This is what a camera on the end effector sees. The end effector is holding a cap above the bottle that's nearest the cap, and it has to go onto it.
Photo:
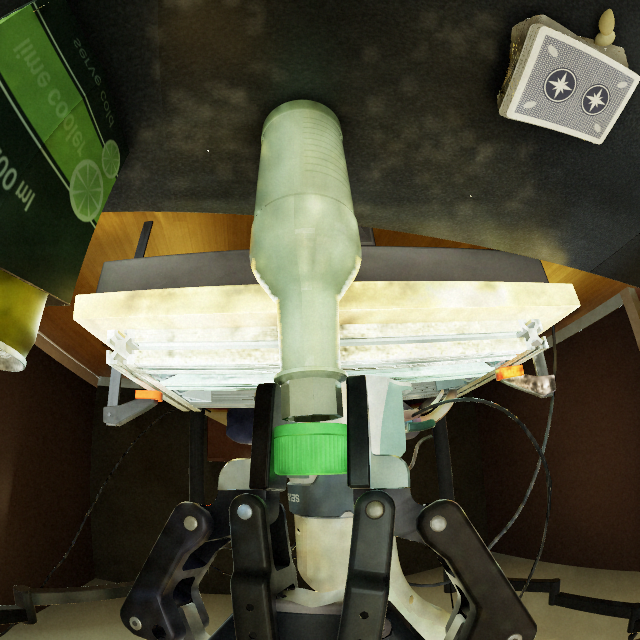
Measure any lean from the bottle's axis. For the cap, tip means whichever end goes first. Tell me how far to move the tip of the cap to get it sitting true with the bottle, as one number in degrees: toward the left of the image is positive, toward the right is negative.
1.6°
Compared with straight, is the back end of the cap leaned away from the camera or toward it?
Toward the camera
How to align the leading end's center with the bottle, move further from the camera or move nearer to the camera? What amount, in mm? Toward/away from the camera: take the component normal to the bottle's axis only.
Can't tell exactly from this view: somewhere between 5.0 mm nearer and 6.0 mm further. I'd look again from closer, or from another side.
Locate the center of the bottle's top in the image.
[312, 418]
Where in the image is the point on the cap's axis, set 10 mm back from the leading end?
[313, 457]
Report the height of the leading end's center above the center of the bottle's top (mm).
3.6
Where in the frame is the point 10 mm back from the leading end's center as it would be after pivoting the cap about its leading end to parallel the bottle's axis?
[314, 457]
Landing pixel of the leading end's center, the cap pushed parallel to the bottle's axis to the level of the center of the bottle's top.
[312, 417]
